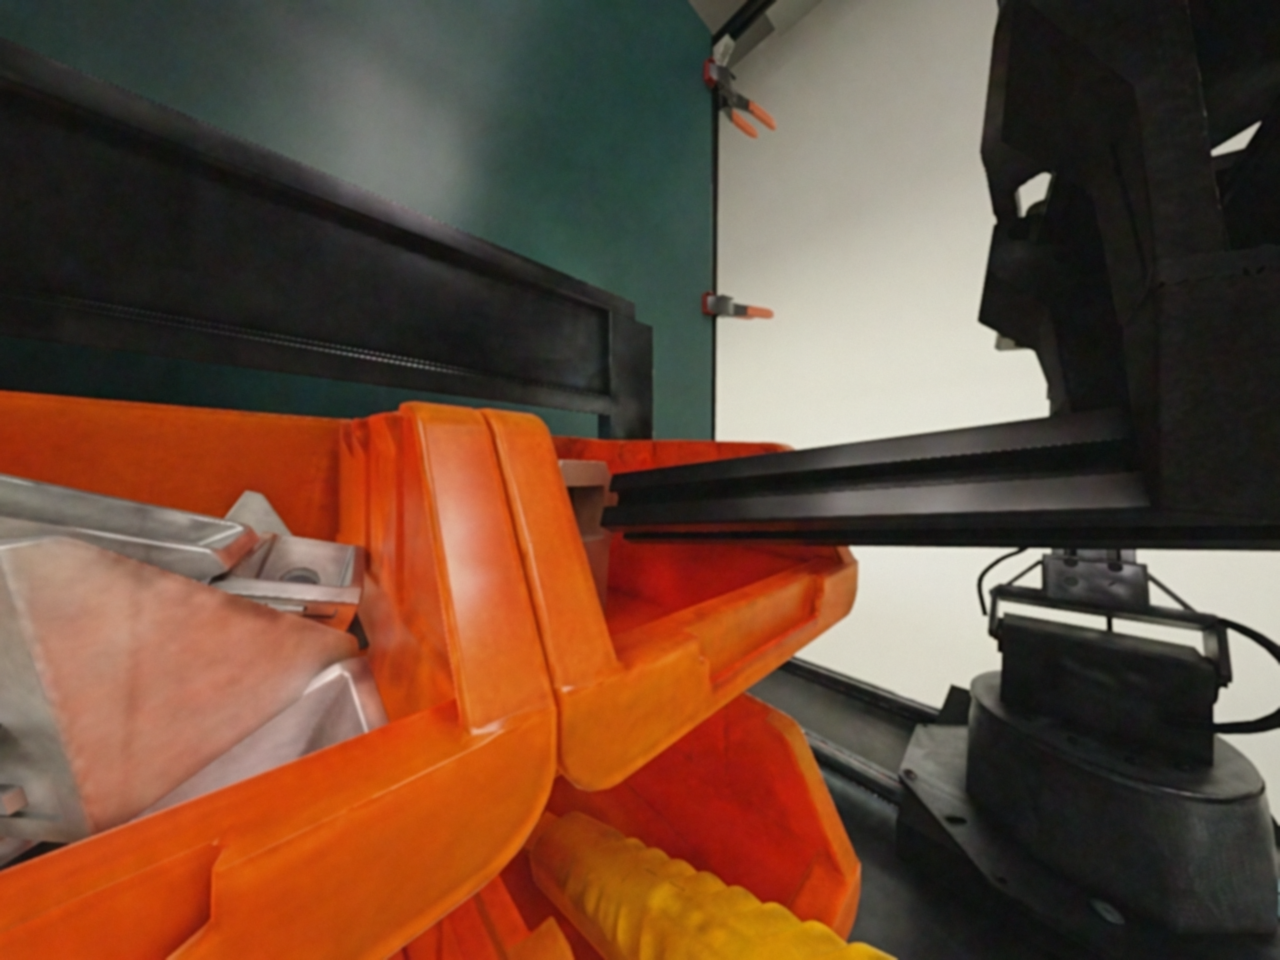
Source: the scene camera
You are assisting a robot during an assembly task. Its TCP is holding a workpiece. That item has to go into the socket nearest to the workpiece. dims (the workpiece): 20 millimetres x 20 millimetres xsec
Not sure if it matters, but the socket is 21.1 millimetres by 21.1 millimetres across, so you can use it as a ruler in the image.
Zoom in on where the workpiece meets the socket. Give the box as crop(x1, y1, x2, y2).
crop(420, 300, 820, 700)
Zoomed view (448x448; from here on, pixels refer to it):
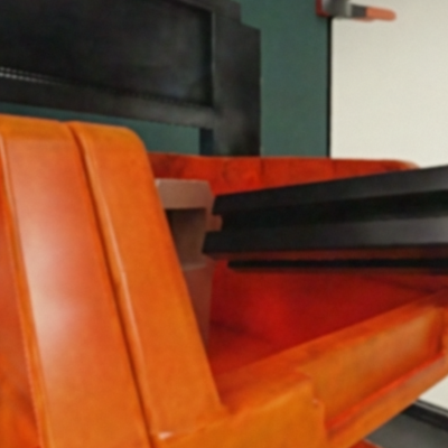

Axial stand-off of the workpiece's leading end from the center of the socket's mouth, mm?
15 mm

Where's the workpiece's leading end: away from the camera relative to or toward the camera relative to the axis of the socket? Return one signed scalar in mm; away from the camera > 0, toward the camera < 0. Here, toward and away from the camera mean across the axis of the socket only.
4

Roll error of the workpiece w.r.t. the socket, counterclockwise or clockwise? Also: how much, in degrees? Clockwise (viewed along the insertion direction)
Clockwise, 27°

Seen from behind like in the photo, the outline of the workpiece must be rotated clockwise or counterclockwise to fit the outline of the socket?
counterclockwise

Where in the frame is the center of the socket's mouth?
[185, 239]

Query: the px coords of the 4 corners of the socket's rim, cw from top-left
[161, 208], [206, 207], [206, 266], [161, 275]

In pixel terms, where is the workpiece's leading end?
[227, 234]

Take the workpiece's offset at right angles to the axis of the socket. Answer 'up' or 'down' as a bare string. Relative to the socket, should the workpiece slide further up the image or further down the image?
down

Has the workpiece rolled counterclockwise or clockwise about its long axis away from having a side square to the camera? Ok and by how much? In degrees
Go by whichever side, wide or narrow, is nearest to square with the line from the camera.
Clockwise, 25°

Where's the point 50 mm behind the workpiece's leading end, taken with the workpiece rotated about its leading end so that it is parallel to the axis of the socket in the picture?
[380, 247]

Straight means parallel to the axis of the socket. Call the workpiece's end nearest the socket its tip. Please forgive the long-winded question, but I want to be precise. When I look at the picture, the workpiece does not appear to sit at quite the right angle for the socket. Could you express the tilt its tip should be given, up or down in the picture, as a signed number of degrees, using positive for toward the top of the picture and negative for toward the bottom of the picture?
+6°

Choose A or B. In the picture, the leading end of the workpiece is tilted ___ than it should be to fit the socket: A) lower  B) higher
A

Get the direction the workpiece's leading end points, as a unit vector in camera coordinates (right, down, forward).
[-0.80, 0.09, 0.59]

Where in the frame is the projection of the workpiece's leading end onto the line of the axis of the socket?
[218, 242]

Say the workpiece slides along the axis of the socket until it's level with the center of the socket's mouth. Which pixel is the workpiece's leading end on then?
[194, 232]
